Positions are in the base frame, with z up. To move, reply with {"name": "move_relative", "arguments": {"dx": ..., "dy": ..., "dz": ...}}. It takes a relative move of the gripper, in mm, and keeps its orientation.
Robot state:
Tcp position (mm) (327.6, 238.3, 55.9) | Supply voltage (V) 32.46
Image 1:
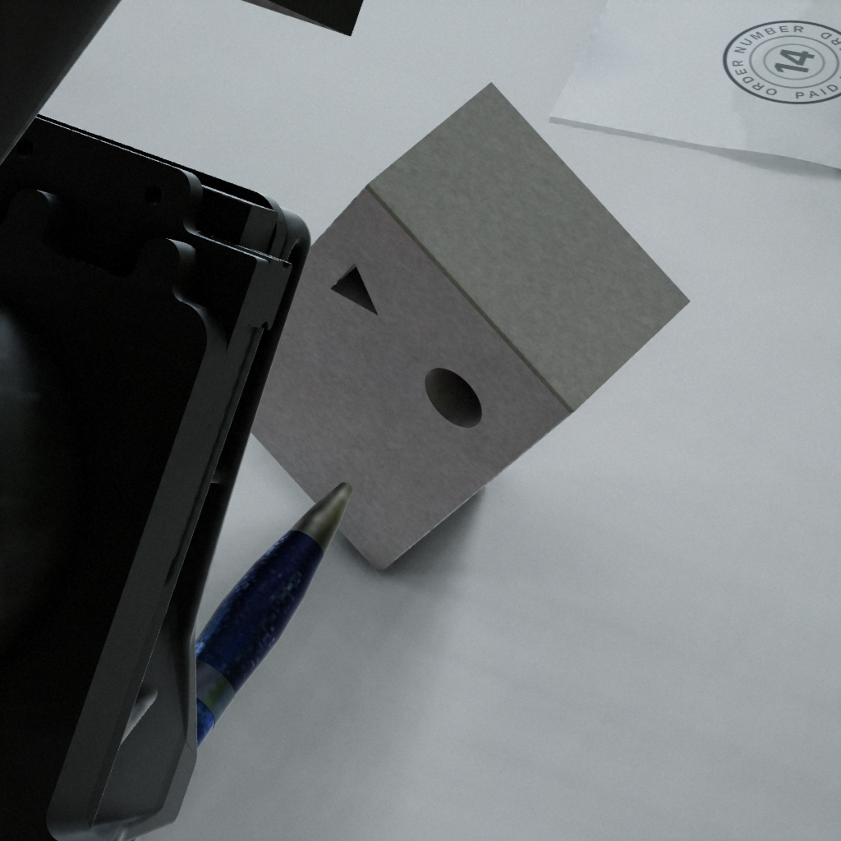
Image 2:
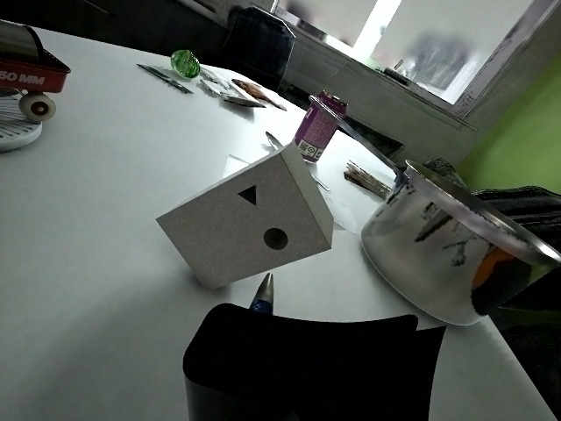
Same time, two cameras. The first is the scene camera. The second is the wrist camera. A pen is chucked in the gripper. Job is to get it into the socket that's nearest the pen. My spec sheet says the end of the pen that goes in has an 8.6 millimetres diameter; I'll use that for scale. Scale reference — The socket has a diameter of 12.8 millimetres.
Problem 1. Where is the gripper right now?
(327.6, 238.3, 55.9)
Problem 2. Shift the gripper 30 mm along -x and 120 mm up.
{"name": "move_relative", "arguments": {"dx": -30.0, "dy": 0.0, "dz": 120.0}}
